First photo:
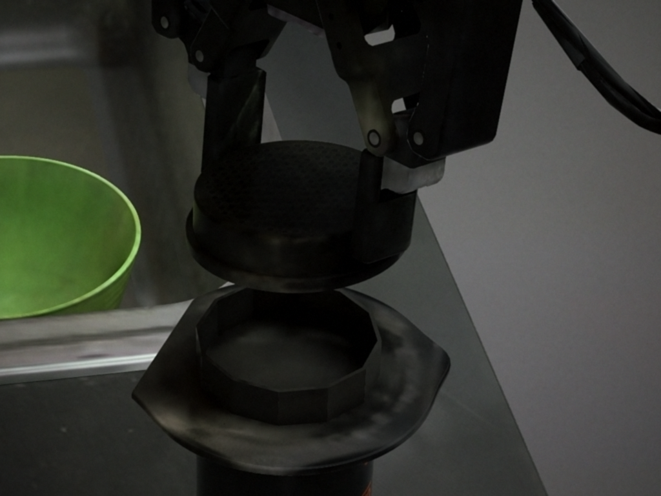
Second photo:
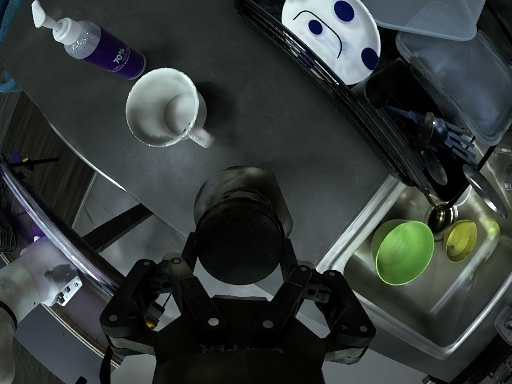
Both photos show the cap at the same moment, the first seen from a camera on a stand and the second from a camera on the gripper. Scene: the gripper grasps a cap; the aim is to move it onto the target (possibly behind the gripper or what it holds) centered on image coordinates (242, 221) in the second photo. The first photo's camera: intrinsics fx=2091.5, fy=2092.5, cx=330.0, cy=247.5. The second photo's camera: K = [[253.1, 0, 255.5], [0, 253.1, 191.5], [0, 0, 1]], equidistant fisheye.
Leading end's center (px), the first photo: x=297, y=234
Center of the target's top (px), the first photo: x=288, y=333
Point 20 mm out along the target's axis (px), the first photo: x=290, y=286
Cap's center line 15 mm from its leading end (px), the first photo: x=297, y=195
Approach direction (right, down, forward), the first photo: [-0.03, 0.82, 0.58]
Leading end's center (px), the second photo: x=239, y=239
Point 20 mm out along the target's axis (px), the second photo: x=240, y=228
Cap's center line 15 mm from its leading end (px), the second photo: x=239, y=247
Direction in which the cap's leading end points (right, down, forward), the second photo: [-0.06, -0.22, 0.97]
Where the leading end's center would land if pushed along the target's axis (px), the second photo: x=242, y=225
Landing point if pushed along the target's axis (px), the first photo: x=295, y=327

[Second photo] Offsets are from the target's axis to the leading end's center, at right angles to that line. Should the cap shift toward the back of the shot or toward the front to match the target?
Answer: Toward the front

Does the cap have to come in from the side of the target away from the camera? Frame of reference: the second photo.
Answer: Yes

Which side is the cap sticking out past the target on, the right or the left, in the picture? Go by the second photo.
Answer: right

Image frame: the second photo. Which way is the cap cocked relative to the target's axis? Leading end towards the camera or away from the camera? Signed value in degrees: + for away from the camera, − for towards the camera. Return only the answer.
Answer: -0.4
